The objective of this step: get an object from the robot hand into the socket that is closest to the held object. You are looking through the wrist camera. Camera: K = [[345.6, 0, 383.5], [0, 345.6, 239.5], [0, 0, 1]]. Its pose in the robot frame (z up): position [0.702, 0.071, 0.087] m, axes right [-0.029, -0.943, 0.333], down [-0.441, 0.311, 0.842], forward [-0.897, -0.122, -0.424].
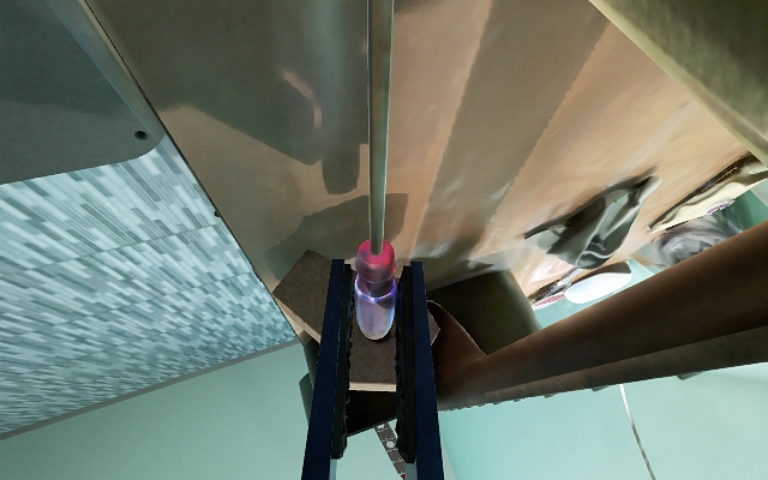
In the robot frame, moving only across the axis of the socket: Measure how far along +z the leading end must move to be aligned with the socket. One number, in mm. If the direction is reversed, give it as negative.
-3
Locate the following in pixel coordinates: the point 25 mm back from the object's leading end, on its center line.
[375, 299]
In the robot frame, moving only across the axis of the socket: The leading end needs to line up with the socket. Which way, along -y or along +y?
-y
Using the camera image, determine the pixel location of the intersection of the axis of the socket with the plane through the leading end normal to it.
[380, 315]
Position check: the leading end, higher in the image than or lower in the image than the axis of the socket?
Lower
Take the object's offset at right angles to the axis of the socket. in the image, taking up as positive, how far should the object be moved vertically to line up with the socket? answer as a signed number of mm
+4 mm
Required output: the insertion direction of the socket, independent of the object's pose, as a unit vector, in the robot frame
[-1.00, 0.08, 0.00]
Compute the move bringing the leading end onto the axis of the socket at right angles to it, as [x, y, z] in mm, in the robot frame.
[-0.3, -3.7, -3.3]
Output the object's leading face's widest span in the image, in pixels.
29
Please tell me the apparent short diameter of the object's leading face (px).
28
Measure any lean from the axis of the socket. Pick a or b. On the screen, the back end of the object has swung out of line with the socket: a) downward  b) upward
b
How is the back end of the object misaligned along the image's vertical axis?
Tilted up
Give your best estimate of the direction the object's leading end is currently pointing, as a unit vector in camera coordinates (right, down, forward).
[-0.03, 0.58, 0.81]
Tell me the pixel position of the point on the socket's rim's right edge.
[395, 326]
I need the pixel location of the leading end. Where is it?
[374, 326]
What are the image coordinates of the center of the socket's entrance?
[379, 326]
